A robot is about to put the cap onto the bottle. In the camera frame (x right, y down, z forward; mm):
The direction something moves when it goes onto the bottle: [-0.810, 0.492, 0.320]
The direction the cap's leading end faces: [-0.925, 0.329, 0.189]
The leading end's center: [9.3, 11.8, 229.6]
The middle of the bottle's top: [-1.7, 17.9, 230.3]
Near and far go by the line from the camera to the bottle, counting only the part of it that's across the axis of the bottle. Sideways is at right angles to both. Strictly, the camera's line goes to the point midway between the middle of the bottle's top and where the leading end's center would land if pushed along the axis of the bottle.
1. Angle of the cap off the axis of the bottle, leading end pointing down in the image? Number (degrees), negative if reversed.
-11.0

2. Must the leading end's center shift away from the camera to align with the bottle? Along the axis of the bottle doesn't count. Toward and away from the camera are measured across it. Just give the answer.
no

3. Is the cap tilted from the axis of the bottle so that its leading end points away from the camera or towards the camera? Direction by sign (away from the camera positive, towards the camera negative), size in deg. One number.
-8.3
